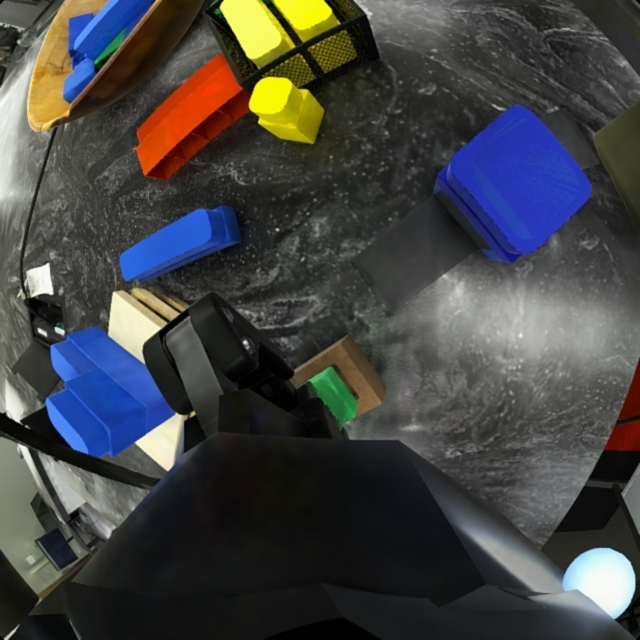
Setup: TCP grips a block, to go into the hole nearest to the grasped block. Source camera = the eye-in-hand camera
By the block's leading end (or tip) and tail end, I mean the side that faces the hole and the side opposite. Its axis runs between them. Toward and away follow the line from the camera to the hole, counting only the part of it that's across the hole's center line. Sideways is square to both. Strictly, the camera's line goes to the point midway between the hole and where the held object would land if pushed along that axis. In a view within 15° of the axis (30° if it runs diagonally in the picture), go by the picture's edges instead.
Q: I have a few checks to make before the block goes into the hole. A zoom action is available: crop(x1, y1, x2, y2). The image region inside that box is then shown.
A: crop(250, 320, 420, 490)
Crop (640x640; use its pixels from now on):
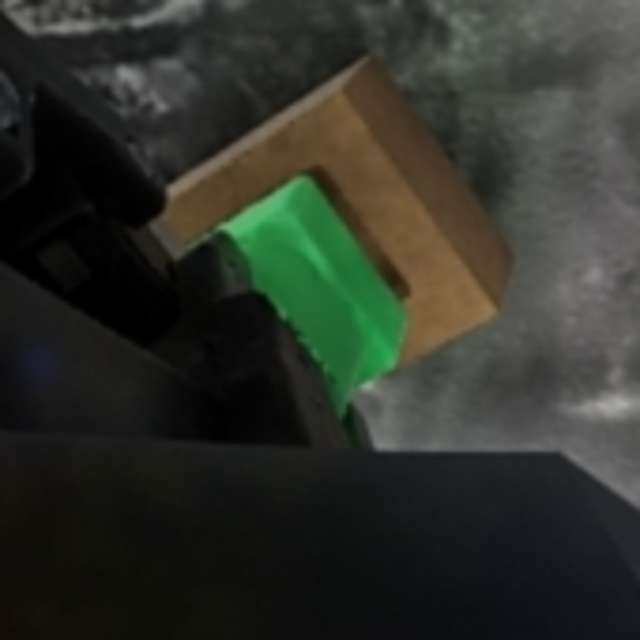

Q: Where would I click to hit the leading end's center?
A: [215, 331]

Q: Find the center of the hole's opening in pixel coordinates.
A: [242, 300]

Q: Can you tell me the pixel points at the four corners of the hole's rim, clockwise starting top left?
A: [89, 301], [319, 161], [414, 294], [177, 417]

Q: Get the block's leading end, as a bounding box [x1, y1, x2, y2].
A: [37, 171, 411, 466]

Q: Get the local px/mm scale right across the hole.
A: 4.9

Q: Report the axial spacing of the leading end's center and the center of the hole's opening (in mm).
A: 29 mm

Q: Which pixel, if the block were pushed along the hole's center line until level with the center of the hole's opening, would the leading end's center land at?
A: [265, 265]

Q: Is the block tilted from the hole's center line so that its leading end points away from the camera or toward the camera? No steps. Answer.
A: away

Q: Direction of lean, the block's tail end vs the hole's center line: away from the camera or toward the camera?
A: toward

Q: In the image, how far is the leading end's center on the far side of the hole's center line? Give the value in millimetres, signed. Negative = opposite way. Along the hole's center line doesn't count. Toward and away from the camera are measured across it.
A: -10

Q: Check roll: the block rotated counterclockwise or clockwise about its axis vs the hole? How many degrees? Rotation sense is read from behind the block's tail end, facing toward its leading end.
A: clockwise, 0.4 degrees

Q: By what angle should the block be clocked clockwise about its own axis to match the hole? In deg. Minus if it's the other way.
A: -0.4

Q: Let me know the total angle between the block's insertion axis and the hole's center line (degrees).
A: 6.6 degrees
